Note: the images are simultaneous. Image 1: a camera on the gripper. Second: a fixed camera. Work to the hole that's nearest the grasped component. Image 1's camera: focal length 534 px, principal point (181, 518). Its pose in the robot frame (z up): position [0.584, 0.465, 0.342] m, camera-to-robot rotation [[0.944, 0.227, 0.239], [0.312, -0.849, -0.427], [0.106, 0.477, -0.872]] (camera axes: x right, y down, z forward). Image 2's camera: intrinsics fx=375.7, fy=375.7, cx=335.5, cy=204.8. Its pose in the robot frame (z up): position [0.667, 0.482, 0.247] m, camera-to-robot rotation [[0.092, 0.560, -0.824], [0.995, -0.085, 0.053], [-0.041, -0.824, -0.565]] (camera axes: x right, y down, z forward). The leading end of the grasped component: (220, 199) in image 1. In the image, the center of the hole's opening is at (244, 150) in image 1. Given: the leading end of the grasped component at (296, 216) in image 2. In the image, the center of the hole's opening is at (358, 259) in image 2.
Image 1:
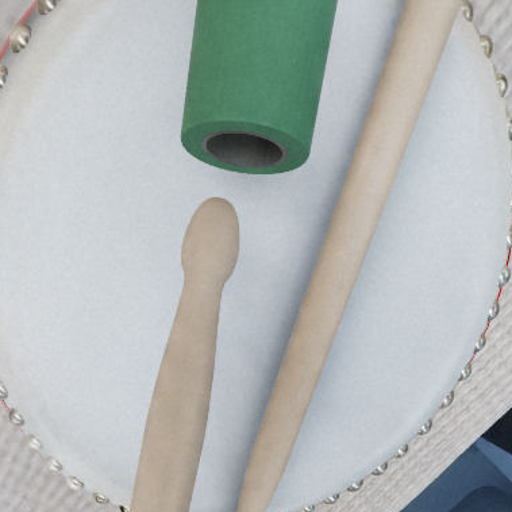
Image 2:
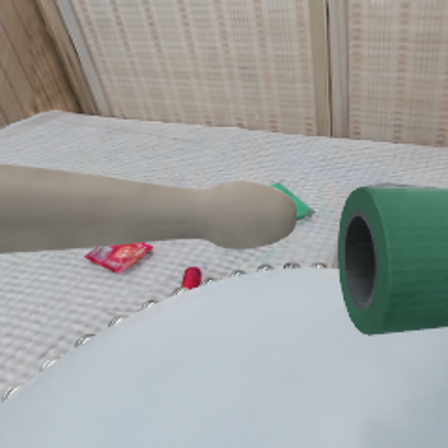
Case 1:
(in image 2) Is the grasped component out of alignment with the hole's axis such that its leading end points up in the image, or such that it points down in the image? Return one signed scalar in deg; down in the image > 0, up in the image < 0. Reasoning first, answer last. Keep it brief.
Leading end at (296, 216)
30 mm back along its center line: (133, 212)
If it were straight, that would be at (131, 218)
The difference has a component of 6.6 px up in the image
At about 5.51 px/mm, that's 6.6 / 5.51 = 1.2 mm
Its back end leans asin(1.2 / 30) = 2° that way, so its leading end points down in the image
Final answer: 2
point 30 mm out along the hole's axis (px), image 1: (223, 286)
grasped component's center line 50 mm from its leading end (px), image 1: (177, 417)
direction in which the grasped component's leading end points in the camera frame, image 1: [0.19, -0.95, -0.26]
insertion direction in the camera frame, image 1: [0.14, -0.95, -0.28]
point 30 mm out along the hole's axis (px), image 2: (208, 266)
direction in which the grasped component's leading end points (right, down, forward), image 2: [0.97, 0.03, 0.24]
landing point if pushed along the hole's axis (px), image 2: (357, 215)
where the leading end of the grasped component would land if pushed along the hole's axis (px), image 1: (229, 133)

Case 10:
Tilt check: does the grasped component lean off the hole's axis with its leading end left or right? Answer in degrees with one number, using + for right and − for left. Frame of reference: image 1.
3

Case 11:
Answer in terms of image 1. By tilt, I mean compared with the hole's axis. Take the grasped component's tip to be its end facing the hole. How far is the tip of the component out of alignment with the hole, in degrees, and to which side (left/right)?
3 degrees, right

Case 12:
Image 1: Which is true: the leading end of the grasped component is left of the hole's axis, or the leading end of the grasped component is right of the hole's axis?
left

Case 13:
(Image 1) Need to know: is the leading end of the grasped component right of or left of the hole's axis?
left
